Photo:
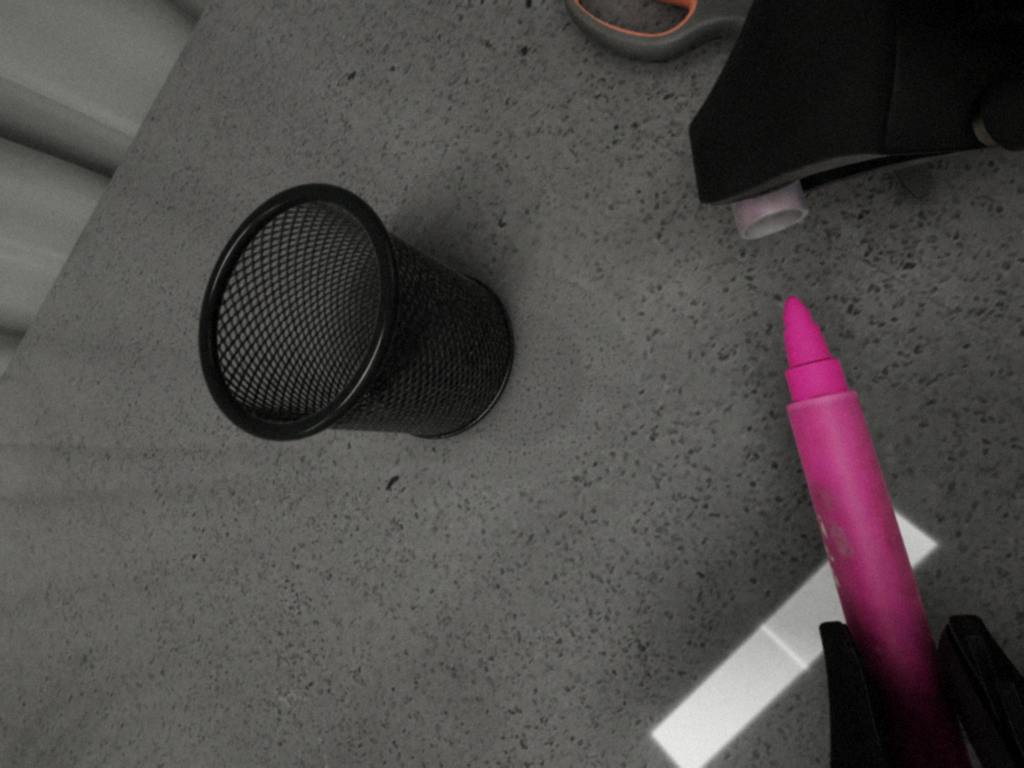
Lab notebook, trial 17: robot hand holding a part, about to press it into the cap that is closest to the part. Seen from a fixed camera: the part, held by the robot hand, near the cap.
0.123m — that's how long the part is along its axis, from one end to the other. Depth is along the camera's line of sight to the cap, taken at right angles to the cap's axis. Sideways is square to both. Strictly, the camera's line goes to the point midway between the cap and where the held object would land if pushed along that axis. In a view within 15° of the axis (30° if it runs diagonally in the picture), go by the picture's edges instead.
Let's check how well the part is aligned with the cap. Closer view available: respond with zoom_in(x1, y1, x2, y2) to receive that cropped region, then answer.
zoom_in(660, 170, 920, 430)
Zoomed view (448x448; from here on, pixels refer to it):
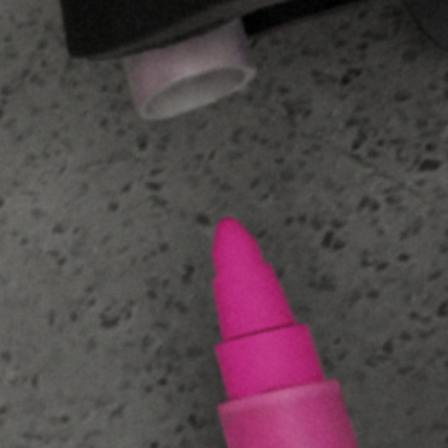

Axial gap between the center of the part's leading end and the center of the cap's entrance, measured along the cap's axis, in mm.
16 mm

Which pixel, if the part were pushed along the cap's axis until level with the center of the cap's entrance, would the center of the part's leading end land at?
(193, 112)

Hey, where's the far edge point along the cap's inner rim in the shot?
(198, 106)

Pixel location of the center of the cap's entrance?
(194, 93)

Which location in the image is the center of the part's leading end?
(225, 218)

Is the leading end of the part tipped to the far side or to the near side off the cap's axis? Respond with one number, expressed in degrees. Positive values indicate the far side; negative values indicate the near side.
0

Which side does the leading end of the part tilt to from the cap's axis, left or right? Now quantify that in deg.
0°

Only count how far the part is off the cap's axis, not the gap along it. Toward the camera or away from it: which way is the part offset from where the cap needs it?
Away

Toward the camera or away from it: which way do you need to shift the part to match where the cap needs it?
Toward

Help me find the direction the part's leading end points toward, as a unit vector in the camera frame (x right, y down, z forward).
[-0.19, -0.97, 0.16]

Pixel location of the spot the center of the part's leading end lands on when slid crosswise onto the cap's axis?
(228, 204)
